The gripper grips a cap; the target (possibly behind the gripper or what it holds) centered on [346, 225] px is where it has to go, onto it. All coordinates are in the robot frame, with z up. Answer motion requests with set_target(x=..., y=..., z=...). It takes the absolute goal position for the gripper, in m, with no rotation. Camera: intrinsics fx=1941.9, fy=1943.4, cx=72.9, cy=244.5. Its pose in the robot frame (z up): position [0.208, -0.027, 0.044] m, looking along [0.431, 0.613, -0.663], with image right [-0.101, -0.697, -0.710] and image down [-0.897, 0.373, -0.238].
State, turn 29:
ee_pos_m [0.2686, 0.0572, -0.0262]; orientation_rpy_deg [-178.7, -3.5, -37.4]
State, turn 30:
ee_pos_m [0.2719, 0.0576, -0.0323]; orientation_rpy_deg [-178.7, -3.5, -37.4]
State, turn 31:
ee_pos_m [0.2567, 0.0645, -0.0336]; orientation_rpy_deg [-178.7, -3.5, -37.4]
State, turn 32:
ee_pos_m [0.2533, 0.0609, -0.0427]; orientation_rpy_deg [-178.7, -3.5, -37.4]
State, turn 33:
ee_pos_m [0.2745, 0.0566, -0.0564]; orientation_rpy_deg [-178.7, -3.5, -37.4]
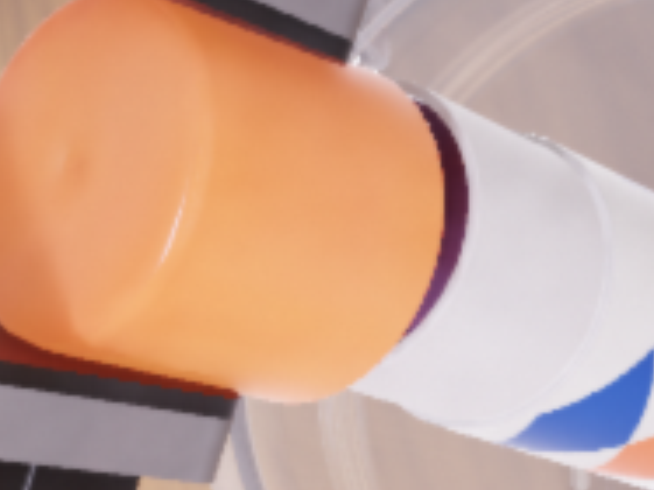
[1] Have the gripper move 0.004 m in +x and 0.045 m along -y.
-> set_target(x=0.2785, y=0.0116, z=-0.0564)
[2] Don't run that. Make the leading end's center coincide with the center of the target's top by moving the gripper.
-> set_target(x=0.2758, y=0.0557, z=-0.0603)
